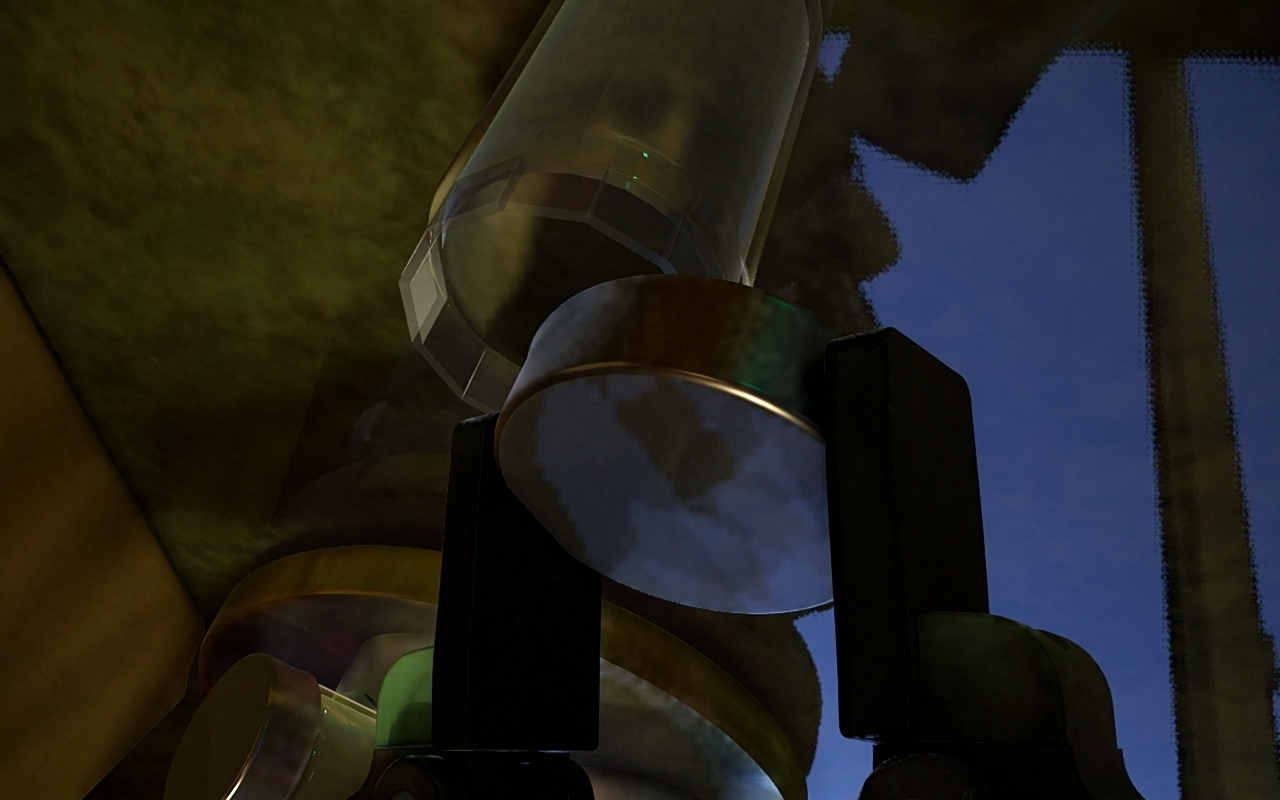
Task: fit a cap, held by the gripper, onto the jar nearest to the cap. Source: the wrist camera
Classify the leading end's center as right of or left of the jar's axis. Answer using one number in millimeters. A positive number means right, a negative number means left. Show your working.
Leading end at [712, 417], jar at [554, 336]
Gap along the axis ≈ 5.7 mm
Pushed straight on, it lands at [722, 382]
Its miss has a component of 174.2 px right
Scale that way ≈ 8.49 px/mm
Offset = 174.2 / 8.49 = 20.5 mm
Answer: 20.5
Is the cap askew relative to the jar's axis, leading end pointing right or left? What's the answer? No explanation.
Right
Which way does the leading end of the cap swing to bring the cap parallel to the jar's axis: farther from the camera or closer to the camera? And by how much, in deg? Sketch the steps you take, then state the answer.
Leading end at [712, 417]
10 mm back along its center line: [689, 486]
If it were straight, that would be at [694, 482]
The difference has a component of 5.9 px farther from the camera
At about 5.89 px/mm, that's 5.9 / 5.89 = 1.0 mm
Its tail end leans asin(1.0 / 10) = 6° that way, so its leading end points closer to the camera
Answer: Farther, 6°
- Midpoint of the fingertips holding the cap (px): [691, 382]
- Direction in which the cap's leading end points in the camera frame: [0.30, -0.75, 0.60]
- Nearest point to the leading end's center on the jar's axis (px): [539, 369]
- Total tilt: 6°
